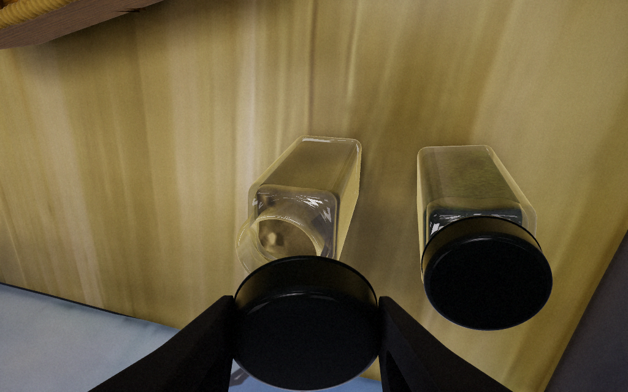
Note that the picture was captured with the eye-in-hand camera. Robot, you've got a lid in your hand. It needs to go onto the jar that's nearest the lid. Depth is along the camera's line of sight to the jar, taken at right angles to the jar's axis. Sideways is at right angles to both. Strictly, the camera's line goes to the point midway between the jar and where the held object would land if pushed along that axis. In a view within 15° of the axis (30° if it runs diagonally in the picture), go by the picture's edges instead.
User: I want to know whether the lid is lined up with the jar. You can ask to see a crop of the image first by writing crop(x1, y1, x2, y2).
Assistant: crop(190, 42, 540, 392)
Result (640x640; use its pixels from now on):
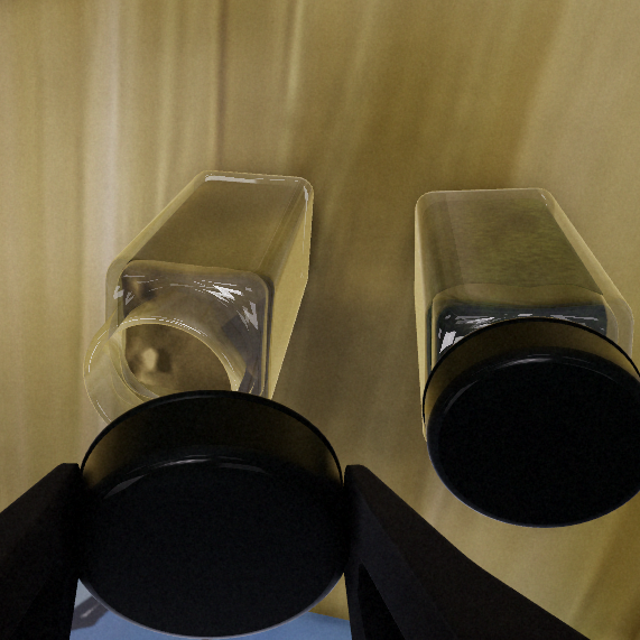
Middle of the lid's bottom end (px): (210, 490)
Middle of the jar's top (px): (160, 389)
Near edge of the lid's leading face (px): (261, 394)
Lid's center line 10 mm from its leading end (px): (210, 540)
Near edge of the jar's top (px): (190, 322)
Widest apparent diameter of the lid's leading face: 263 px
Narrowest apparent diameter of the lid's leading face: 185 px
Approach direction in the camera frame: [0.23, -0.41, 0.88]
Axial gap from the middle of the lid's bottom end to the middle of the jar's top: 34 mm
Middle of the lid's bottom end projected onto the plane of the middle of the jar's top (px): (251, 380)
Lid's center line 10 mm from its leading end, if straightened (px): (194, 534)
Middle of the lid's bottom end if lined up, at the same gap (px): (100, 495)
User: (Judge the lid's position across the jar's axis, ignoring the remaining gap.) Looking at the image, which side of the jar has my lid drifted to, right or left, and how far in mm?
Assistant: Right, 17 mm
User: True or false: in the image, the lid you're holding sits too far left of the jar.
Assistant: False
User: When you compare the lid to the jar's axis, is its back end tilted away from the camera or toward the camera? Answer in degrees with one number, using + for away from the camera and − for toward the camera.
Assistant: +0.2
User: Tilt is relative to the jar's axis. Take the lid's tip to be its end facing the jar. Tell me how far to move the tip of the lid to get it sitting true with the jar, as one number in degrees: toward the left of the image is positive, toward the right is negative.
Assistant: -15.3°
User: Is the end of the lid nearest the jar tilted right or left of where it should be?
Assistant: left
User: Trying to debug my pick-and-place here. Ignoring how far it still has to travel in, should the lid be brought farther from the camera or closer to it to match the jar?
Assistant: Farther
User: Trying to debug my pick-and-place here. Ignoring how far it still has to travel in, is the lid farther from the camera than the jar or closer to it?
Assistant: Closer
